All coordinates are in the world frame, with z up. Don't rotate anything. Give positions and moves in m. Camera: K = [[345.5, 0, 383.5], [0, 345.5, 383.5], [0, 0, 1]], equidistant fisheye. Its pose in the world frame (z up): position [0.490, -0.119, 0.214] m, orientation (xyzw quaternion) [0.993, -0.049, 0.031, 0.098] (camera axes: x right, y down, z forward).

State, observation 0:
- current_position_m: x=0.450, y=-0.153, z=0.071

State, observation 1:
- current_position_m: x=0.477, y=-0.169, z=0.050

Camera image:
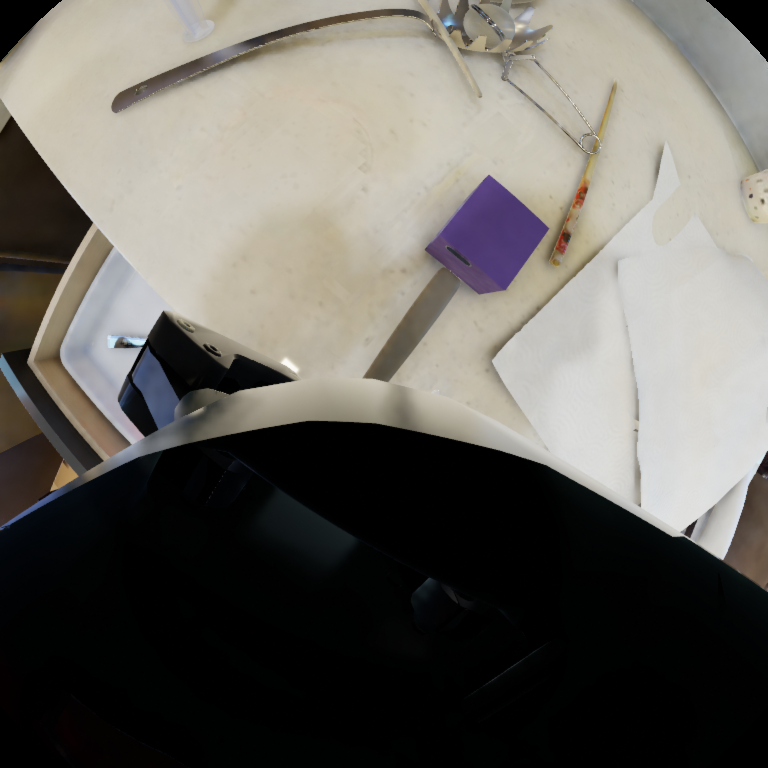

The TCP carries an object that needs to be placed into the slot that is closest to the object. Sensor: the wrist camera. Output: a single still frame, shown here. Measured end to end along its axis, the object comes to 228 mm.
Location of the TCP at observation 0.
x=0.450, y=-0.153, z=0.071
